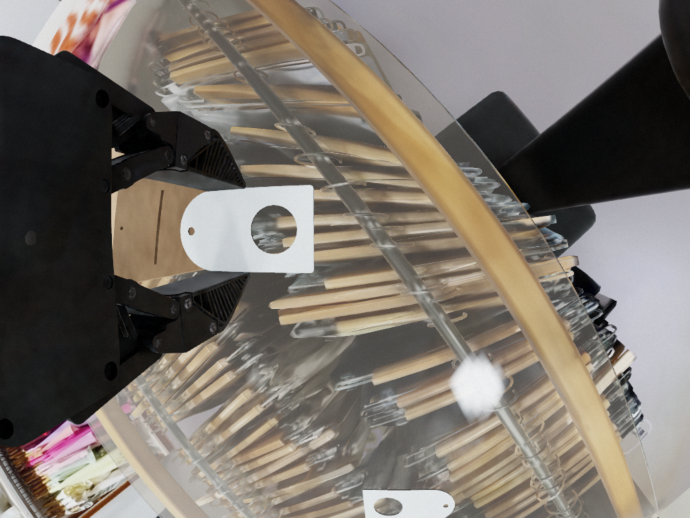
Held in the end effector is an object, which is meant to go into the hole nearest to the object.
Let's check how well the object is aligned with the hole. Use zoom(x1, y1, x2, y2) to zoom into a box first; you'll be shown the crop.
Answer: zoom(90, 80, 350, 340)
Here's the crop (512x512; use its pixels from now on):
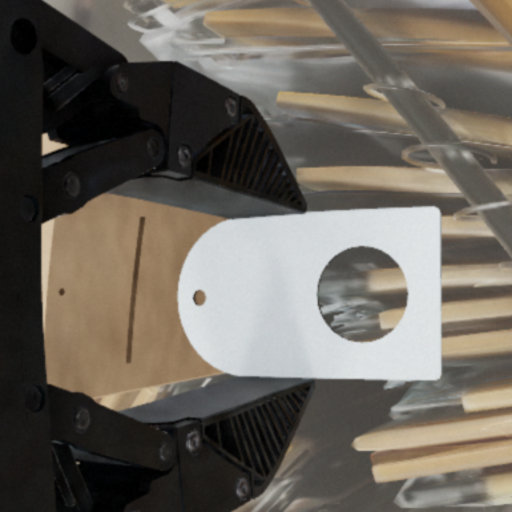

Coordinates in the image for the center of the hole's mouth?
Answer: (134, 290)

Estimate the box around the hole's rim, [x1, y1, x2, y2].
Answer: [125, 216, 145, 363]

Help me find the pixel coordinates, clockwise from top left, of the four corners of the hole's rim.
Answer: (140, 216), (145, 217), (130, 363), (125, 363)

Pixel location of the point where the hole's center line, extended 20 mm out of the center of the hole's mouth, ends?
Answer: (175, 298)

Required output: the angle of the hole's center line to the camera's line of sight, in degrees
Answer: 46

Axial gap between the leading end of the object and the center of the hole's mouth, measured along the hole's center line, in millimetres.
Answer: 21.7 mm

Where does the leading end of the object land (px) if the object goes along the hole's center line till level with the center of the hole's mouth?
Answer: (133, 289)

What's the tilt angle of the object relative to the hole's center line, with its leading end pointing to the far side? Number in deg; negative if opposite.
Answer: -5

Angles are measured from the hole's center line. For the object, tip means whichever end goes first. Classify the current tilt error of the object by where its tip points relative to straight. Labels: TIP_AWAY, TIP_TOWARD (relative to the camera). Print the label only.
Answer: TIP_TOWARD

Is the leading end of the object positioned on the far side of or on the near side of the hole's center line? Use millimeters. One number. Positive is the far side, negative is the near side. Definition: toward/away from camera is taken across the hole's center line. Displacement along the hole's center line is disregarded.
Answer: -0.3

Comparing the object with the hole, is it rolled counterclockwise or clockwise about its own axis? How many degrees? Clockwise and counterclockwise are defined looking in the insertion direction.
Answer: 0 degrees

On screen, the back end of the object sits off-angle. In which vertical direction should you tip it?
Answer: Down

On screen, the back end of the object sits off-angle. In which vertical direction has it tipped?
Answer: Up
